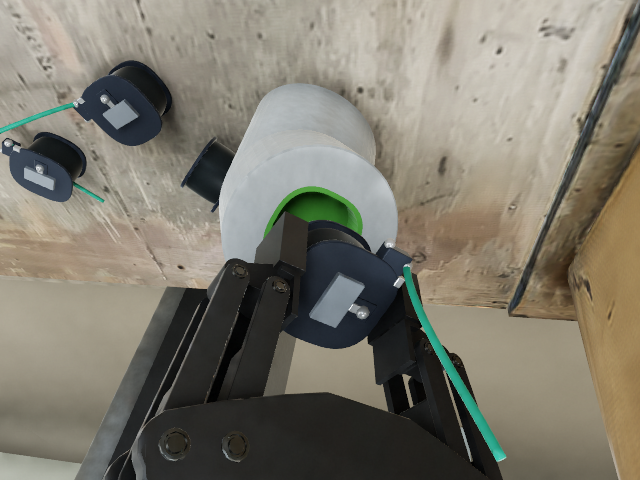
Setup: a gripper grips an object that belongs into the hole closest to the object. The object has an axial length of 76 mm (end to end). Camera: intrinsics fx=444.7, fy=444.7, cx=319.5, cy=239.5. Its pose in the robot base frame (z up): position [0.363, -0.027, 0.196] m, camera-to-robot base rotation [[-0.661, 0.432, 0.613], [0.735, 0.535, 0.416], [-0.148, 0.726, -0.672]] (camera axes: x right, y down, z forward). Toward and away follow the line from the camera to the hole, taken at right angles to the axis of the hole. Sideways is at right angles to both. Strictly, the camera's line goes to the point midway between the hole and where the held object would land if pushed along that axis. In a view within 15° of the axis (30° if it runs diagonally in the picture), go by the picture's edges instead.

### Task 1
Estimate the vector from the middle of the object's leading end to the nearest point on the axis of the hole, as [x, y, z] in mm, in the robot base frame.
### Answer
[-2.0, 0.0, -1.3]

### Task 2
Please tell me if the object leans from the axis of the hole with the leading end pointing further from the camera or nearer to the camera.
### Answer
nearer

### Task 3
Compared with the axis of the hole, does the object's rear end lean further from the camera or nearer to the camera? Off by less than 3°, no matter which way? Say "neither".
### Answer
neither

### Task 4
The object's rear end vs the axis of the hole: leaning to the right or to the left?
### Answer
left

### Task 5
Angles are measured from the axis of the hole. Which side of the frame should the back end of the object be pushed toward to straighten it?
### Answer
Right

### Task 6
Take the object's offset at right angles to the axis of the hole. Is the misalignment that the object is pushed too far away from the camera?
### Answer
Yes
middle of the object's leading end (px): (322, 264)
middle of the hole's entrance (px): (313, 235)
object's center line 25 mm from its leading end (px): (338, 305)
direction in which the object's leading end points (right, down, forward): [-0.18, -0.44, 0.88]
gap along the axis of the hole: 21 mm
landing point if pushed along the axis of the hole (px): (309, 240)
